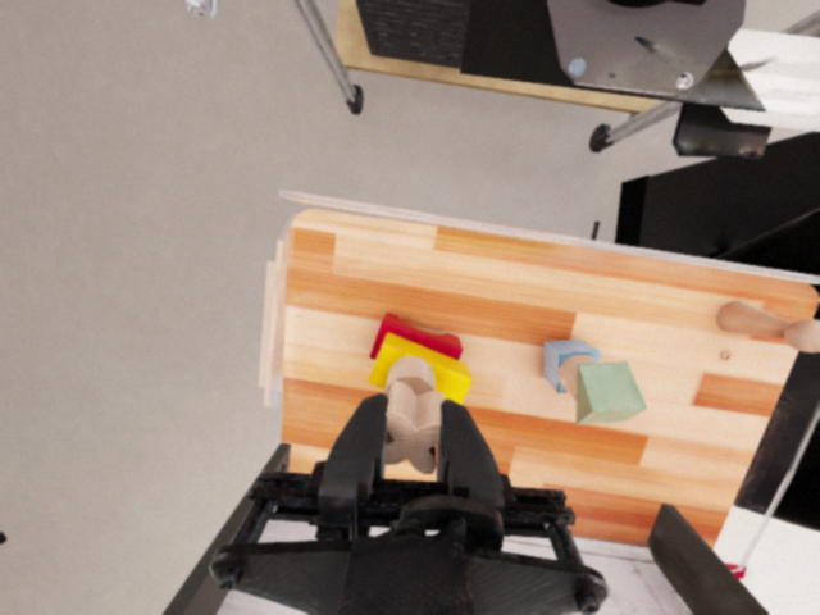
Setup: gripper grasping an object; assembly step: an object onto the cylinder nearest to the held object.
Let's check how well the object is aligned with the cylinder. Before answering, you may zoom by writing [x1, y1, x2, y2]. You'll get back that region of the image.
[360, 360, 500, 500]
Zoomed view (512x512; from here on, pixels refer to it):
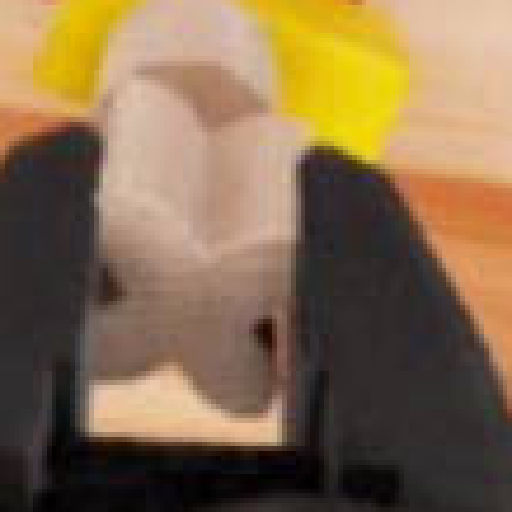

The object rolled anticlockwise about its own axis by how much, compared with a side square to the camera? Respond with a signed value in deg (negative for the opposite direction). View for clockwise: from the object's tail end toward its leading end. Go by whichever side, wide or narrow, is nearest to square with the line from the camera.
-11

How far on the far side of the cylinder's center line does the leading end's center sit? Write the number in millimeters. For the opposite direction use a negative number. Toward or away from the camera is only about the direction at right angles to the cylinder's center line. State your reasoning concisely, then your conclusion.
Leading end at (193, 179), cylinder at (182, 148)
Gap along the axis ≈ 19.8 mm
Pushed straight on, it lands at (197, 110)
Its miss has a component of 38.4 px nearer to the camera
Scale that way ≈ 6.34 px/mm
Offset = 38.4 / 6.34 = 6.1 mm
Answer: -6.1

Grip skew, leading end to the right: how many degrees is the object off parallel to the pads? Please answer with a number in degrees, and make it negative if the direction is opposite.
0

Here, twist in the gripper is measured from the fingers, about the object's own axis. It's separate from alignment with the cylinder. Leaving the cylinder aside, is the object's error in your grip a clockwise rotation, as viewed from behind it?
Yes

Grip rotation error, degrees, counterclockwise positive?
-10°

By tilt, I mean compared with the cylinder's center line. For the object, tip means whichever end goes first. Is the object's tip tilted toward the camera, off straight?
Yes.

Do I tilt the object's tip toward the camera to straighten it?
No.

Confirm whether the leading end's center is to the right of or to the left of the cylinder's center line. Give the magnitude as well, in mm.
Right, 1.8 mm

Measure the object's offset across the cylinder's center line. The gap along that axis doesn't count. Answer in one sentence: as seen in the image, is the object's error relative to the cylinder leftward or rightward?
Its error is rightward.

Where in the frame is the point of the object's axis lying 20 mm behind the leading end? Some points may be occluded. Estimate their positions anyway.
(188, 283)

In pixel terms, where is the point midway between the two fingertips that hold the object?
(195, 217)

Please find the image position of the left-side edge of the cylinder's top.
(83, 140)

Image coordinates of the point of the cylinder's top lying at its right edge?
(280, 155)

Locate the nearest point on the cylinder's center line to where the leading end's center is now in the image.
(176, 221)

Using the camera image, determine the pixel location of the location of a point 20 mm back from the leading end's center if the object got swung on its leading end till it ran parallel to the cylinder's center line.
(188, 270)
